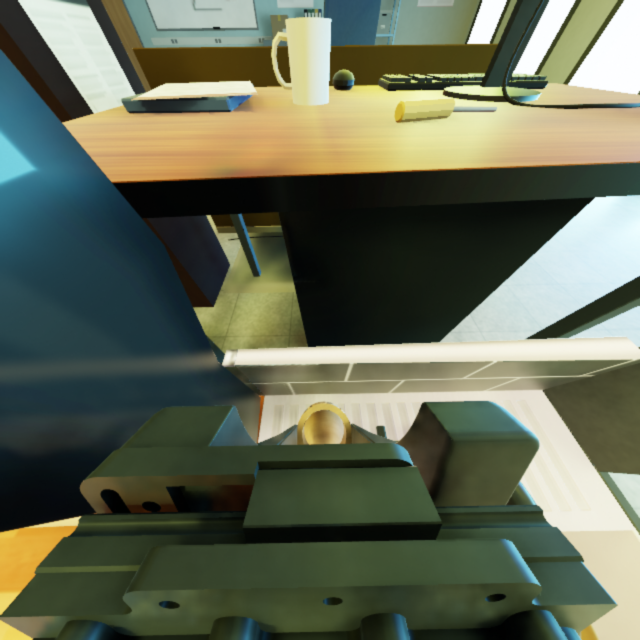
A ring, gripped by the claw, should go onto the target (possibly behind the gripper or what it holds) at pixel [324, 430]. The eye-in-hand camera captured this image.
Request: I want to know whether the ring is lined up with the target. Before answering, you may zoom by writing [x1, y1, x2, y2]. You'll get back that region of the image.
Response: [270, 370, 370, 470]
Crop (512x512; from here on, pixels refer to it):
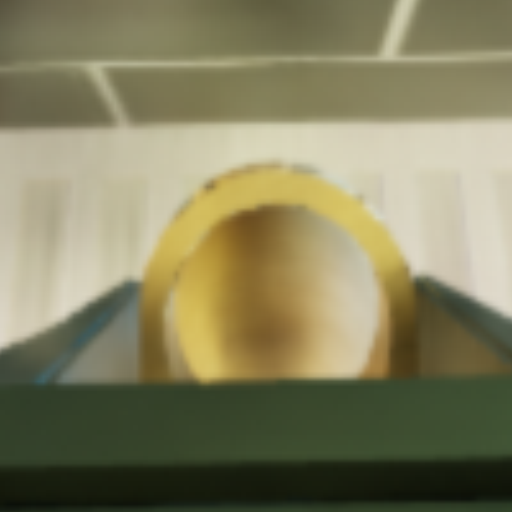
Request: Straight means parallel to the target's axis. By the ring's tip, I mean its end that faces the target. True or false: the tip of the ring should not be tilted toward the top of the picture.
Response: True
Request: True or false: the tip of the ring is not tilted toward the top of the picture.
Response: False
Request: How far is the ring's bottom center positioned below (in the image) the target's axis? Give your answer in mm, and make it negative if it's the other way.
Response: 0
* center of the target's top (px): (277, 309)
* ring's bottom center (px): (276, 302)
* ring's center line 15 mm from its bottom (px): (278, 326)
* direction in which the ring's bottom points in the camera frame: [0.01, 0.32, 0.95]
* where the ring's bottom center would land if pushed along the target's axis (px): (275, 311)
